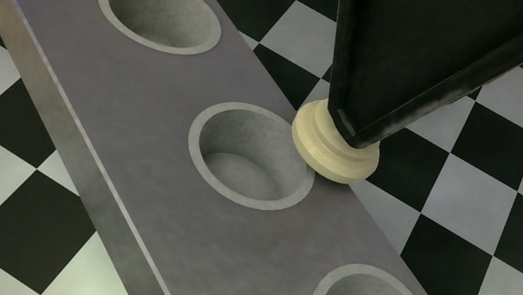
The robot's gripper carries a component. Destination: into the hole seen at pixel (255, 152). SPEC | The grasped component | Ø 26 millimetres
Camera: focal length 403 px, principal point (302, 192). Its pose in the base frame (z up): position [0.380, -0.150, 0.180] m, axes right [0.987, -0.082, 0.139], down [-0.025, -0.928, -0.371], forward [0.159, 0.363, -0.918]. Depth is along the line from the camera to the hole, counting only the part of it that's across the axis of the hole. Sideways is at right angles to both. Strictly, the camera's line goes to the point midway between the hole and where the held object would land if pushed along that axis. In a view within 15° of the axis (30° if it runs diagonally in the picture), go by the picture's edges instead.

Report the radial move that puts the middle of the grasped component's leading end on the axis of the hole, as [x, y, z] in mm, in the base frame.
[-20.1, -3.2, 7.7]
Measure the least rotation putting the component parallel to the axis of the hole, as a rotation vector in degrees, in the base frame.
[0, -2, 0]
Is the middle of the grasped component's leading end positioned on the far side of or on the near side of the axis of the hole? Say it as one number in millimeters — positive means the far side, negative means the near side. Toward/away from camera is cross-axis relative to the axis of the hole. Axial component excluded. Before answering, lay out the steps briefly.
Leading end at (332, 145), hole at (255, 152)
Gap along the axis ≈ 3.9 mm
Pushed straight in, it lands at (325, 154)
Its miss has a component of 38.6 px to the far side
Scale that way ≈ 2.55 px/mm
Offset = 38.6 / 2.55 = 15.1 mm
Final answer: 15.1
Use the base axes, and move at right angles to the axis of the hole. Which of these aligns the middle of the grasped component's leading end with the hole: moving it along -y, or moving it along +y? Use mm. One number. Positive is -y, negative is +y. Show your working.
Move right ≈ -15.7 mm, along [0.81, -0.57, -0.16]
Move to the far side ≈ -15.1 mm, along [0.49, 0.80, -0.34]
y: -15.7 × -0.57 + -15.1 × 0.8 = -3.1 mm
Final answer: 3.1
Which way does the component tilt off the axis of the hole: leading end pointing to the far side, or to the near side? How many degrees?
near side, 1°
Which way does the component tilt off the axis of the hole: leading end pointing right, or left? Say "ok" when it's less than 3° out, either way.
ok
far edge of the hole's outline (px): (279, 123)
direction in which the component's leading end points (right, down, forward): [-0.46, 0.53, 0.71]
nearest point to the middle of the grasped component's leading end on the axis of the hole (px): (261, 142)
